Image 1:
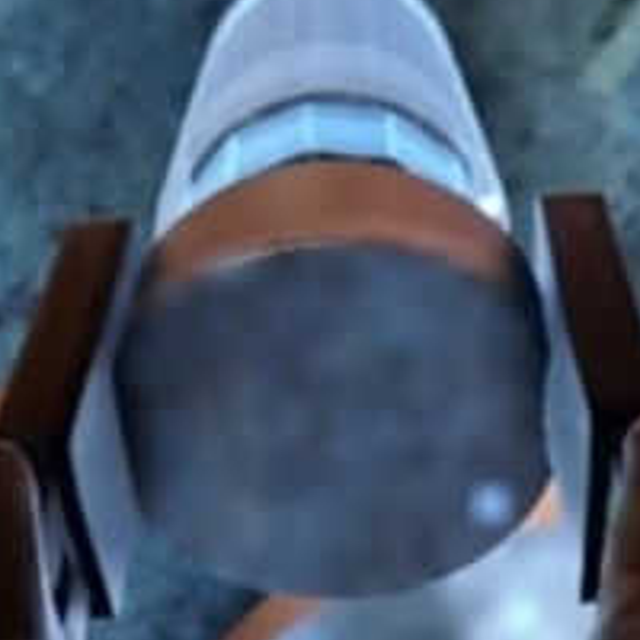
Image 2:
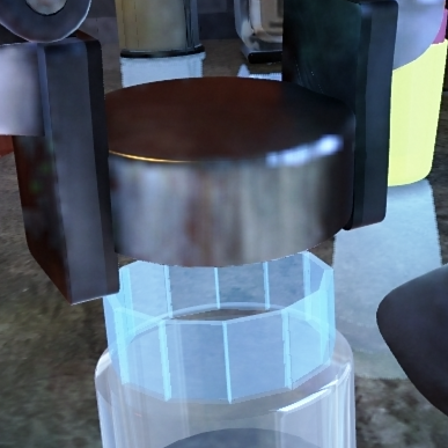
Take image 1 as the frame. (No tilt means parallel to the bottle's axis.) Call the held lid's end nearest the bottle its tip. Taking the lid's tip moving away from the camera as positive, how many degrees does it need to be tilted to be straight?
8°

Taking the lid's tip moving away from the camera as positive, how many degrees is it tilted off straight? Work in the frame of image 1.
-8°
